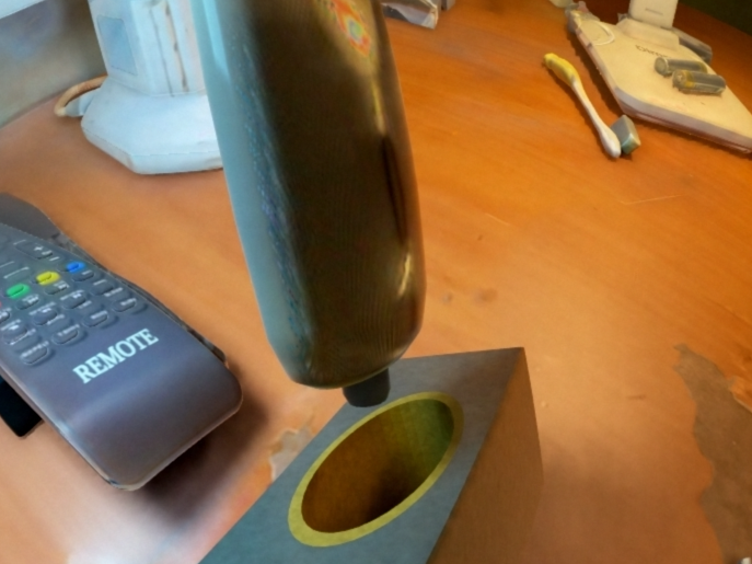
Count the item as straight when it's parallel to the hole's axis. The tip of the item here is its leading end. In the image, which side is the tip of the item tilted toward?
Left
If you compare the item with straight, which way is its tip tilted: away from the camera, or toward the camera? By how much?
Away from the camera, 2 degrees
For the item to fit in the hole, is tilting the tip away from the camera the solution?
No
